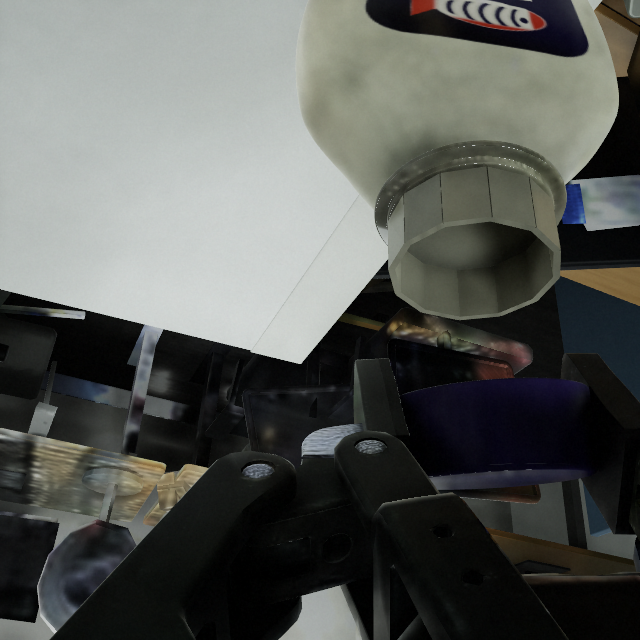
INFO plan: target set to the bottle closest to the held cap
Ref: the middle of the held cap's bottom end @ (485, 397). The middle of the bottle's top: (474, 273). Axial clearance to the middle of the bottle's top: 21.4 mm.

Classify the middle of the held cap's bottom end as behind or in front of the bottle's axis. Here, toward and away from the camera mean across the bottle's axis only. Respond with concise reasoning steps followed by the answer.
Leading end at (485, 397), bottle at (474, 273)
Gap along the axis ≈ 21.4 mm
Pushed straight on, it lands at (477, 311)
Its miss has a component of 38.0 px away from the viewer
Scale that way ≈ 2.67 px/mm
Offset = 38.0 / 2.67 = 14.2 mm
Answer: Behind

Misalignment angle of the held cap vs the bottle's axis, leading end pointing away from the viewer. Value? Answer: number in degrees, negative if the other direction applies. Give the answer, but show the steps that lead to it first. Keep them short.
If it were straight, the held cap would be seen about 63° from end-on
It's seen about 79° from end-on
Its back end leans 79 - 63 = 16° away from the viewer, so its leading end points toward the viewer
Answer: -16

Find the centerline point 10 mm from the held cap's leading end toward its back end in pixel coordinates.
(489, 446)

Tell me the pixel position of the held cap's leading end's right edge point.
(589, 390)

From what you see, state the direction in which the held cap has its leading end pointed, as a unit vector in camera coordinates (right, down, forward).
[-0.03, -0.96, 0.29]
